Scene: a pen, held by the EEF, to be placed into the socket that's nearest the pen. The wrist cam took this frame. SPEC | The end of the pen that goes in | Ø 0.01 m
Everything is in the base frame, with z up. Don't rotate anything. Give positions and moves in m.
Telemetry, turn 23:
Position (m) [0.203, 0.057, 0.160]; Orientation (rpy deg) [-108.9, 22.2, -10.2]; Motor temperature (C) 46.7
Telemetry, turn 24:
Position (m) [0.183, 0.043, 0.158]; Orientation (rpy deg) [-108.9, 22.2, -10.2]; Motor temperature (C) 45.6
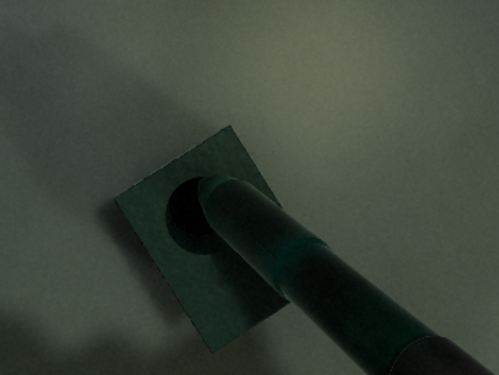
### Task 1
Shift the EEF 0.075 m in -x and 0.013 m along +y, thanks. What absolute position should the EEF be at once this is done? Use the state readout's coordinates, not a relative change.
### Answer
[0.108, 0.056, 0.158]
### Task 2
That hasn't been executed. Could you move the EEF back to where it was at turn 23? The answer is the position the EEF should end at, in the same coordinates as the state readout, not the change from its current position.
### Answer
[0.203, 0.057, 0.160]
